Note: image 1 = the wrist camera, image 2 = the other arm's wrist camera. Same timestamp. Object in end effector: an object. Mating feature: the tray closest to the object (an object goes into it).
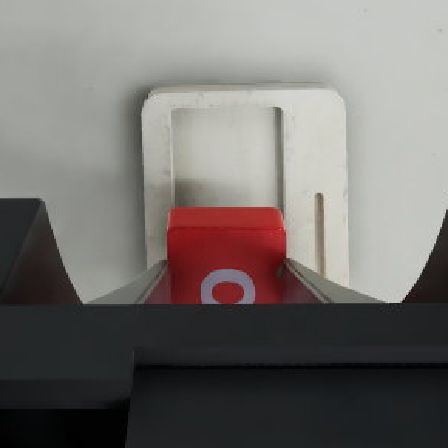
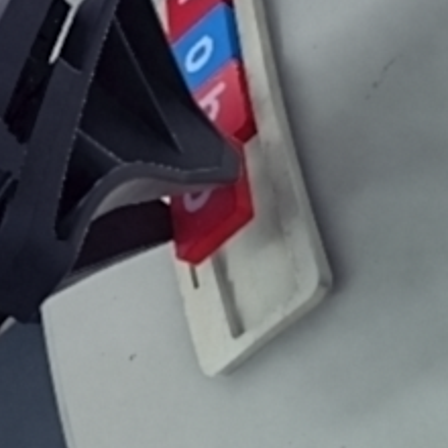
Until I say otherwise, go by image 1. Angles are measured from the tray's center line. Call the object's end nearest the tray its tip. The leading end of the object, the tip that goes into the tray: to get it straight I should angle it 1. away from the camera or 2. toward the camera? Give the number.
1
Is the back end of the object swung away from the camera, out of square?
Yes
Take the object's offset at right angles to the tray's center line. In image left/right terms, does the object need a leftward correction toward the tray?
No
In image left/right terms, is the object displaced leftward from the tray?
Yes
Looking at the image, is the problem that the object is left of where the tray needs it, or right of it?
It's left of it.
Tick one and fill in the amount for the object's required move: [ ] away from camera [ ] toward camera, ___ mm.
Toward camera, 5 mm
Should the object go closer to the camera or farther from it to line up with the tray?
Closer
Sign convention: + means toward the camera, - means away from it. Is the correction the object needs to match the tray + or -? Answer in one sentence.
The correction is +.
